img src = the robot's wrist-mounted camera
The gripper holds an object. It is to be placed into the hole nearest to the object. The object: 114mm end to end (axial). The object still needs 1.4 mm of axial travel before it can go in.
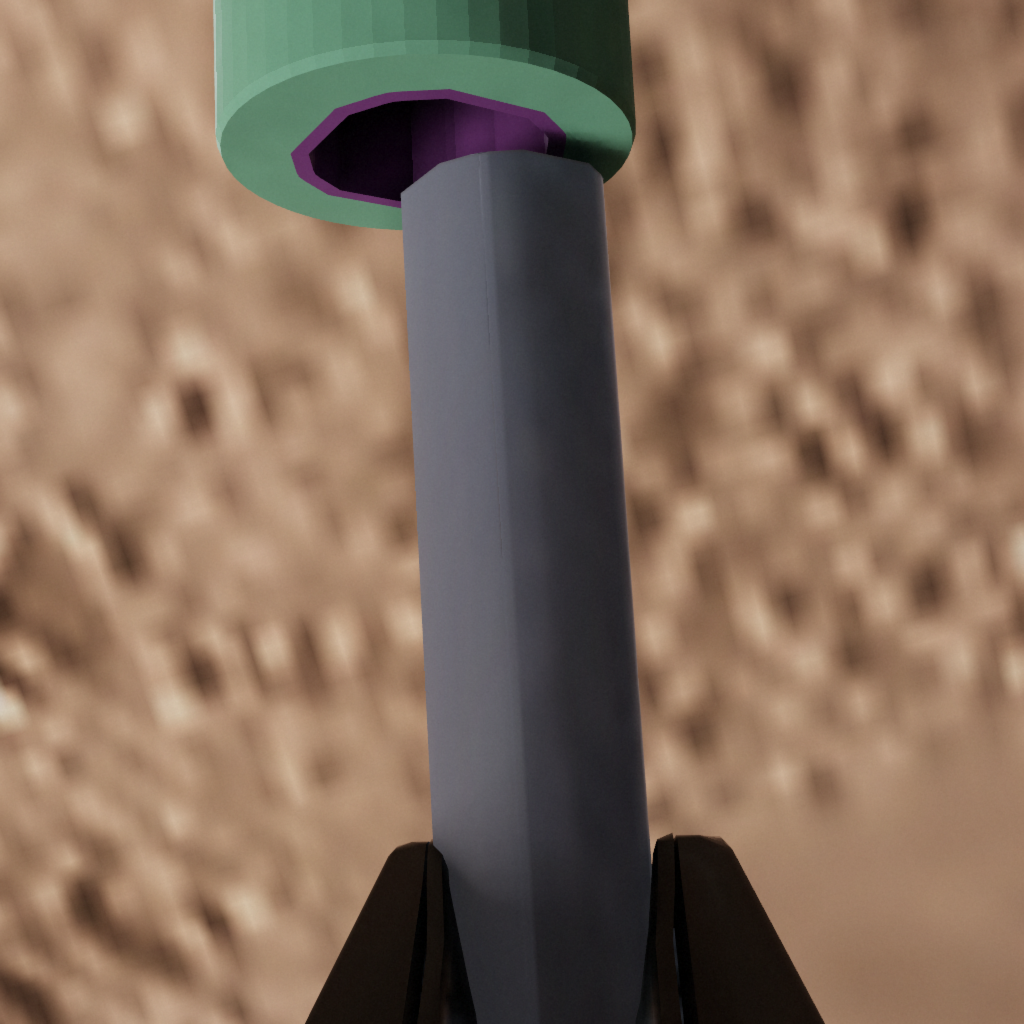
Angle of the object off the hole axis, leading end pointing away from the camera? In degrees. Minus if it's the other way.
-1

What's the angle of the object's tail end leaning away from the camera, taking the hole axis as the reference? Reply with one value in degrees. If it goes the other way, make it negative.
+1
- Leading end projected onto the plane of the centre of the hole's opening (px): (500, 171)
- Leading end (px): (501, 193)
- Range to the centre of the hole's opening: 7.6 cm
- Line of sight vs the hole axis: 66°

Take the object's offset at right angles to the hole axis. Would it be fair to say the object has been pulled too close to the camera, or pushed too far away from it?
pushed
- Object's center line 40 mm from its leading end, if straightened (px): (534, 864)
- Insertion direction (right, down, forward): [-0.05, -0.99, 0.13]

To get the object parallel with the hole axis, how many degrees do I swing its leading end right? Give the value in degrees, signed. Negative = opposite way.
+1

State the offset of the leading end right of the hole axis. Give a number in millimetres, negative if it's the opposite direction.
+4.3

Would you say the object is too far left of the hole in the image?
No
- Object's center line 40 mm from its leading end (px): (541, 863)
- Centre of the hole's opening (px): (428, 156)
